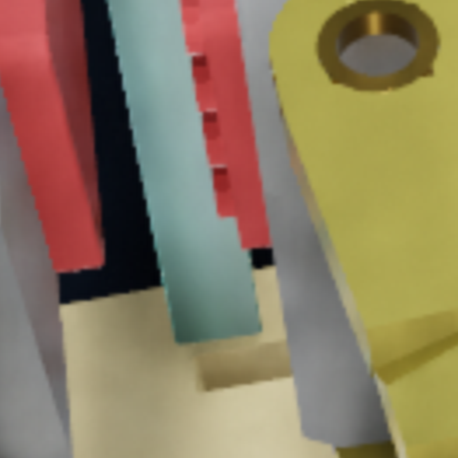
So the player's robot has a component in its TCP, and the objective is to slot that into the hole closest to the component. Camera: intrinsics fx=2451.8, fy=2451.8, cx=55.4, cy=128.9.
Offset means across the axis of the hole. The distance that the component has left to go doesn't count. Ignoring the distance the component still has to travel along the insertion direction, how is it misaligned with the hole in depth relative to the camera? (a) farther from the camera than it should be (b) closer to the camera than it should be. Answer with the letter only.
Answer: a
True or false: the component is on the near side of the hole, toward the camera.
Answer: False
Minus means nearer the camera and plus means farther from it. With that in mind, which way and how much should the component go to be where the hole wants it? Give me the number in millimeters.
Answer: -3.4 mm
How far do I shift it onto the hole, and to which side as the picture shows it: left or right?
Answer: 2.0 mm to the right
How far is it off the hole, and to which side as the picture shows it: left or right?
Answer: 2.0 mm to the left
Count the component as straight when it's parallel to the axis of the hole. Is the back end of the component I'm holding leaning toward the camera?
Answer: No.
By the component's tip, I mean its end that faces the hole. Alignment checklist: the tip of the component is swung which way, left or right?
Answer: left
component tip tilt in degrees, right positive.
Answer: -6
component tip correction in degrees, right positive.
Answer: 6
